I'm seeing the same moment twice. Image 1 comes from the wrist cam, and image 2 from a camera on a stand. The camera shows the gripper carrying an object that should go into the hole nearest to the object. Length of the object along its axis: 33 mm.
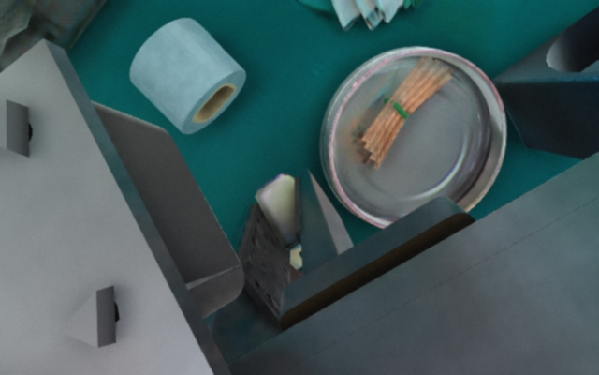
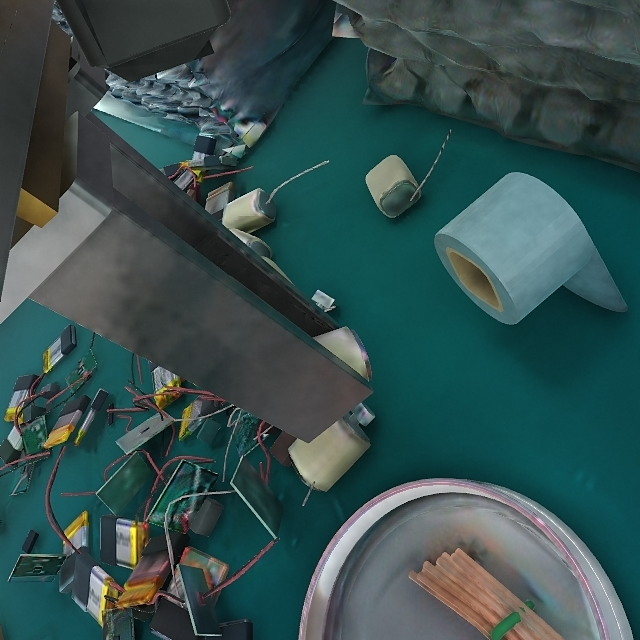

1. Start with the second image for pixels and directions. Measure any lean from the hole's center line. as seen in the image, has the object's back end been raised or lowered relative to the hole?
it's been raised.
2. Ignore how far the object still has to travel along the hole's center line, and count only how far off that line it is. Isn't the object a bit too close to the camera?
No
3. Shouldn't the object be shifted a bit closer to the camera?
Yes
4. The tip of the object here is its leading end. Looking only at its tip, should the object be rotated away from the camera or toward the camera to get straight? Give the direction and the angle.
Toward the camera, 5°
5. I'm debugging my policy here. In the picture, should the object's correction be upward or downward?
Downward
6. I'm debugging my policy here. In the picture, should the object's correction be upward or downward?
Downward
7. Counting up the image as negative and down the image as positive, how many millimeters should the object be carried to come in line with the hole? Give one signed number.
+4 mm
